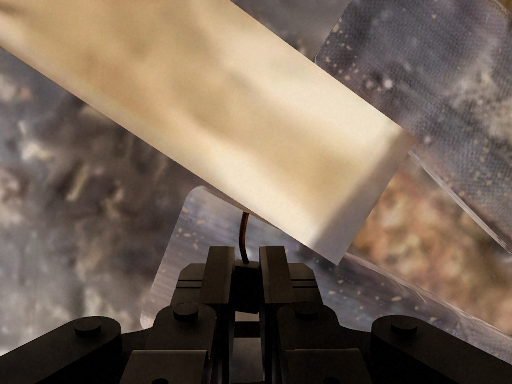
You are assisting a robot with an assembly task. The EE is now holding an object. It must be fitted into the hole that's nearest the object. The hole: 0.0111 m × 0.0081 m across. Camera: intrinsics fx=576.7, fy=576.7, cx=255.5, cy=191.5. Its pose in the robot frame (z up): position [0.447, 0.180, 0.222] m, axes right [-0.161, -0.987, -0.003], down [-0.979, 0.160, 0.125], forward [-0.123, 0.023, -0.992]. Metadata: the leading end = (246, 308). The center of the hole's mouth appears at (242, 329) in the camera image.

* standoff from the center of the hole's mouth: 6.8 mm
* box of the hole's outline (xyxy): [222, 321, 262, 337]
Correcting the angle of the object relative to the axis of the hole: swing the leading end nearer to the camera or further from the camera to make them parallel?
further
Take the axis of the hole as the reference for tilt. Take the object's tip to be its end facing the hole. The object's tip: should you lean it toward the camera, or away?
away
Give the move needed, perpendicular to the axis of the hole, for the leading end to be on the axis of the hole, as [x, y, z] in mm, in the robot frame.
[0.2, 1.1, 0.0]
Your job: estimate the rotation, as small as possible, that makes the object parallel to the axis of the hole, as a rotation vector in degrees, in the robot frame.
[-1, -5, 1]
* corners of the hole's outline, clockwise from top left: (224, 321), (262, 321), (262, 337), (222, 337)
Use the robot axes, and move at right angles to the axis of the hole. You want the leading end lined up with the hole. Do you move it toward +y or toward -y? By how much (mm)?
1.1 mm +y
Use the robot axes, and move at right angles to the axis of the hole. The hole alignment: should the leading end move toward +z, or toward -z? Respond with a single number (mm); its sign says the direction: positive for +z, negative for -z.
0.0
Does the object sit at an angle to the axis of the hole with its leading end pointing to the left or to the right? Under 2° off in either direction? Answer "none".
none
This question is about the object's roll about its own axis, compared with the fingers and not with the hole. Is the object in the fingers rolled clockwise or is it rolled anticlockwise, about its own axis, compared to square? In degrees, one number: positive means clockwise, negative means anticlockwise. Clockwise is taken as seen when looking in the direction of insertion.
+18
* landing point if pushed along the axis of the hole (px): (246, 329)
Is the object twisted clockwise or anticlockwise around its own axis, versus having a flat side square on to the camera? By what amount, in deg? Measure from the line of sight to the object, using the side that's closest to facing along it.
18° clockwise
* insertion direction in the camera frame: [0.01, 0.93, 0.36]
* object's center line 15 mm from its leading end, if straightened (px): (245, 262)
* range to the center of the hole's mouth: 17.1 cm
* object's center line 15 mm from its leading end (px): (246, 259)
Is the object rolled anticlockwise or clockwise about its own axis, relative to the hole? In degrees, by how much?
17° clockwise
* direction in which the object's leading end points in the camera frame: [0.00, 0.96, 0.28]
